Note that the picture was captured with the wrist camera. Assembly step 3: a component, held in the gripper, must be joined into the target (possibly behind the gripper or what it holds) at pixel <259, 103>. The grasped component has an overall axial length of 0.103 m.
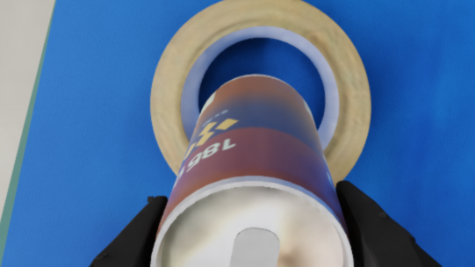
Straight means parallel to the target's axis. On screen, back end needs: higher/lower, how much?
Higher, 16°
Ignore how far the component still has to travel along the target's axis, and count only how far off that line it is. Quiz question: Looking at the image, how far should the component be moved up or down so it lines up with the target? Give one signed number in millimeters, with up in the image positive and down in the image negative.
+10 mm
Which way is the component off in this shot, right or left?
It's off to the left.
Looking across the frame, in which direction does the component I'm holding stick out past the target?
To the left.
